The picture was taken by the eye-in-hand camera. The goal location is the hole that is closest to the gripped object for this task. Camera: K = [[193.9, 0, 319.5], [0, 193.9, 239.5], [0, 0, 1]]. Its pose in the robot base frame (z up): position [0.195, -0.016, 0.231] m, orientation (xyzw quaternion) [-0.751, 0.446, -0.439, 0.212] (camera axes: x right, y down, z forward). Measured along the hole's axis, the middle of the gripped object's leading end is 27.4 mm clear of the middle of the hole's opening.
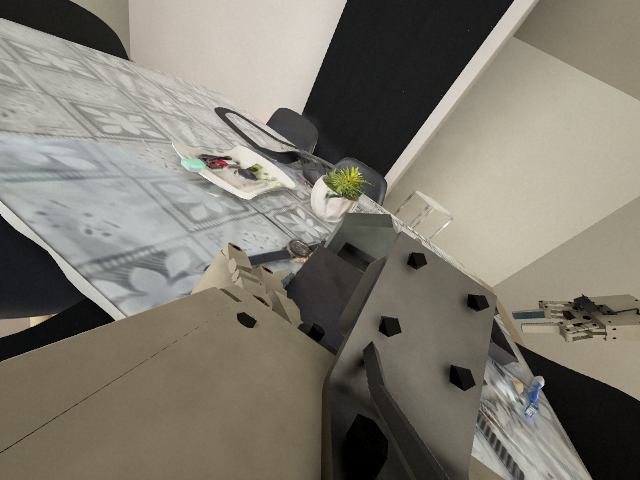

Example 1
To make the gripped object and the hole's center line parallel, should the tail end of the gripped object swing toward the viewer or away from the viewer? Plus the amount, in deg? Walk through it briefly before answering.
Leading end at [338, 266]
50 mm back along its center line: [329, 287]
If it were straight, that would be at [331, 296]
The difference has a component of 7.9 px toward the viewer
At about 0.75 px/mm, that's 7.9 / 0.75 = 10.5 mm
Its tail end leans asin(10.5 / 50) = 12° that way, so its leading end points away from the viewer
=> 12° away
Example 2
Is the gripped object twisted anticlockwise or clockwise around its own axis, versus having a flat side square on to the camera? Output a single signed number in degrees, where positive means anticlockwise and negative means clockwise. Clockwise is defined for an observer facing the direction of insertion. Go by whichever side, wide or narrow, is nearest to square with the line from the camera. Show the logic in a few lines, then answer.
Across its leading end, its midline runs from [315, 250] to [360, 281]
Square to the camera, that would run from [313, 255] to [363, 277]
So it's rolled about 12° clockwise
=> -12
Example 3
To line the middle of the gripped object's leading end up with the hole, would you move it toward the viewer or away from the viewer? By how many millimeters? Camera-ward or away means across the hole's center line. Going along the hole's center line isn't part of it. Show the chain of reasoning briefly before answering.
Leading end at [338, 266], hole at [363, 262]
Gap along the axis ≈ 27.4 mm
Pushed straight in, it lands at [340, 253]
Its miss has a component of 5.2 px toward the viewer
Scale that way ≈ 0.62 px/mm
Offset = 5.2 / 0.62 = 8.4 mm
=> 8.4 mm away
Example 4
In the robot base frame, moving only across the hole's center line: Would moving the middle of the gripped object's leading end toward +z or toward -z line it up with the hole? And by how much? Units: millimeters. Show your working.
Move to the right ≈ 31.2 mm, along [0.00, -0.89, 0.46]
Move away from the viewer ≈ 8.3 mm, along [0.00, -0.46, -0.89]
z: 31.2 × 0.46 + 8.3 × -0.89 = 7.0 mm
=> 7.0 mm +z
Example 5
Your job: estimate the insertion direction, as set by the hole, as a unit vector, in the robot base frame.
[1.00, 0.00, 0.00]
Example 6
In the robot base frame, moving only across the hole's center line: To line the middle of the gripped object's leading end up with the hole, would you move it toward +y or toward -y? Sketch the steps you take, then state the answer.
Move to the right ≈ 31.2 mm, along [0.00, -0.89, 0.46]
Move away from the viewer ≈ 8.3 mm, along [0.00, -0.46, -0.89]
y: 31.2 × -0.89 + 8.3 × -0.46 = -31.6 mm
=> -y
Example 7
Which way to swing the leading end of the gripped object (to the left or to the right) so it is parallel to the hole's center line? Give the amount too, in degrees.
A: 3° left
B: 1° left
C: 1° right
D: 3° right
A
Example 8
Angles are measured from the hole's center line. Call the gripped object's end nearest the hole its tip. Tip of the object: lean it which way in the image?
Left
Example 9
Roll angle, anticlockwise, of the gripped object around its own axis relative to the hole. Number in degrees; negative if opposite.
0
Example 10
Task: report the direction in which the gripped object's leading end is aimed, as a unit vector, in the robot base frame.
[0.98, -0.14, -0.17]
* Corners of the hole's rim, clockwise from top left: [346, 241], [392, 269], [380, 281], [336, 255]
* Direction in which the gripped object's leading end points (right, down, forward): [0.26, -0.28, 0.92]
